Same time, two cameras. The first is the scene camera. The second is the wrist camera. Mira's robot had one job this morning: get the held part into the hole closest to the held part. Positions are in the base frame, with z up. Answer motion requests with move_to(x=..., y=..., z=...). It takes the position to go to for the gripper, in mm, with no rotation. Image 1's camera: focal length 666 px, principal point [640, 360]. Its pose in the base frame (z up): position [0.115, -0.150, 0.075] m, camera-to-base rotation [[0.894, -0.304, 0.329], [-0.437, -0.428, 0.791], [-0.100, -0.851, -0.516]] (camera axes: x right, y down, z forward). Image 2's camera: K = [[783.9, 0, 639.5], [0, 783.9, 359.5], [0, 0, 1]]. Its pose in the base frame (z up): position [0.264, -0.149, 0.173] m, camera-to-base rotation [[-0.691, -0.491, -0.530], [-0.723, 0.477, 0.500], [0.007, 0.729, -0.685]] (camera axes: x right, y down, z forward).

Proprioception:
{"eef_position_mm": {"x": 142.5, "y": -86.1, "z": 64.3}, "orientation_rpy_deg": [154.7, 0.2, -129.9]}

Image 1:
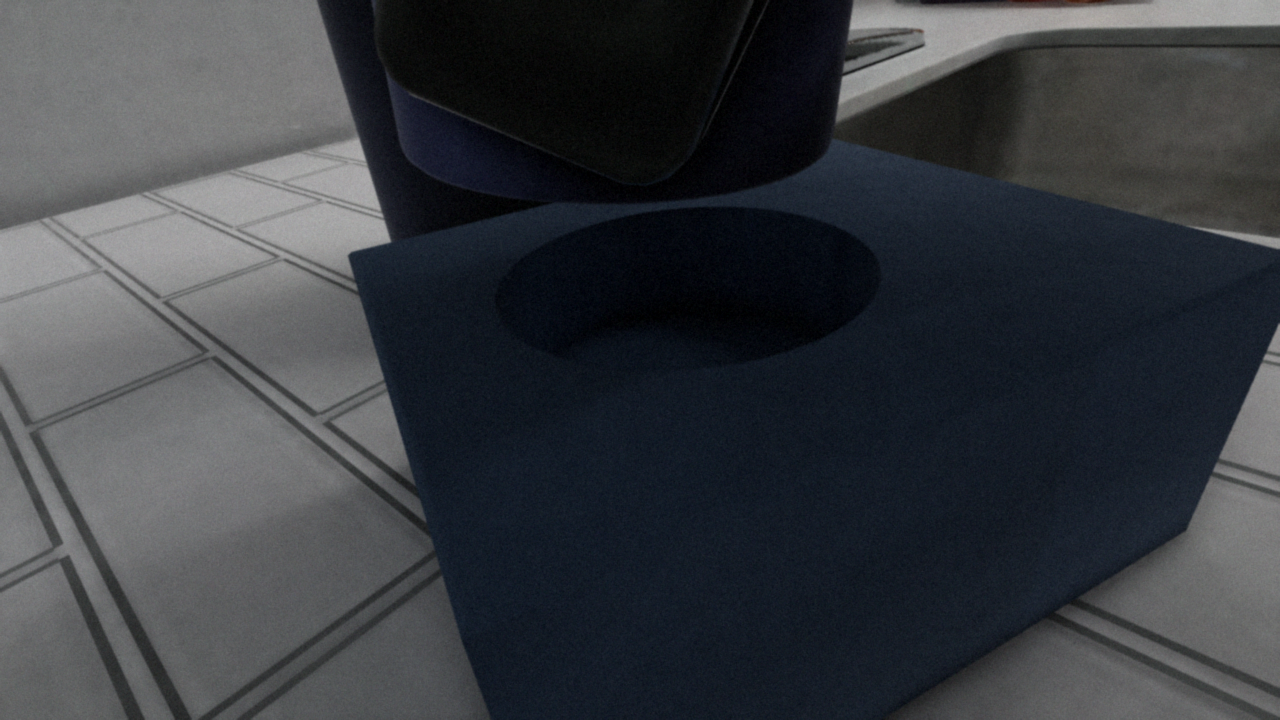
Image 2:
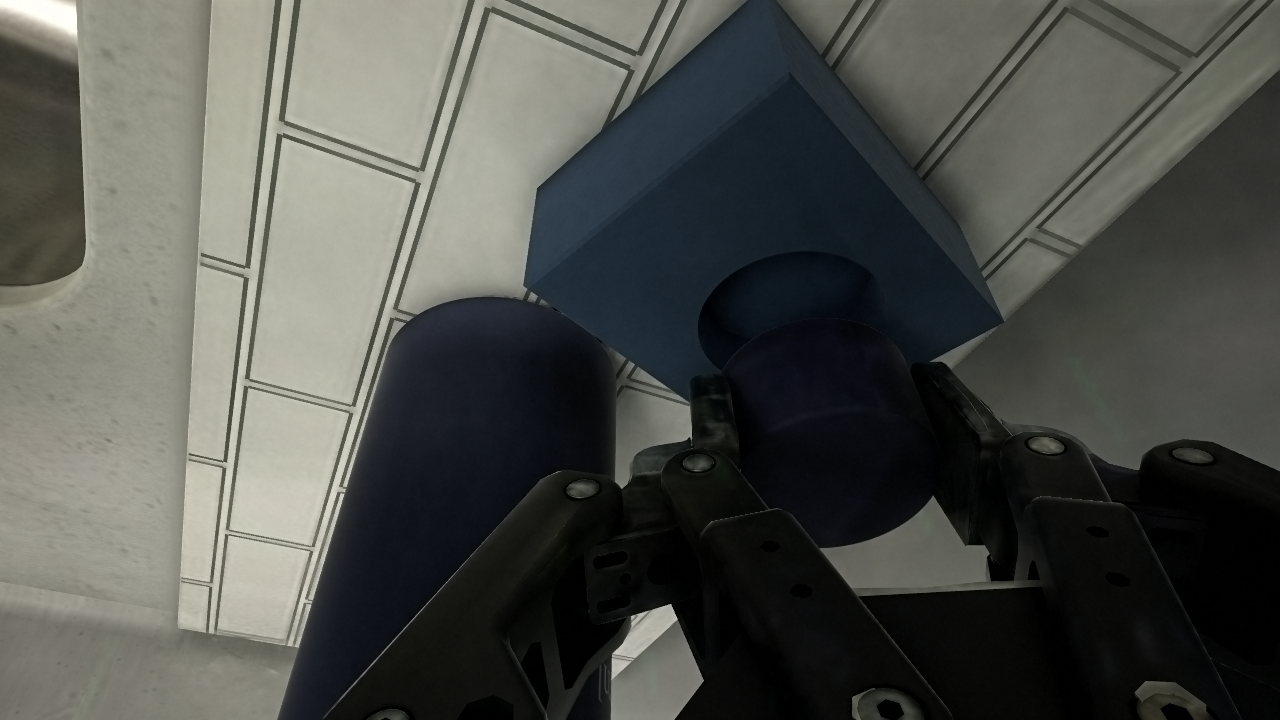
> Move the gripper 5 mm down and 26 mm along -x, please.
move_to(x=116.5, y=-86.1, z=59.3)
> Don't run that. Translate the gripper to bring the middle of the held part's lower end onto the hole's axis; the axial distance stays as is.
move_to(x=147.9, y=-87.8, z=64.3)
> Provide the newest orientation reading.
[154.7, 0.2, -129.9]
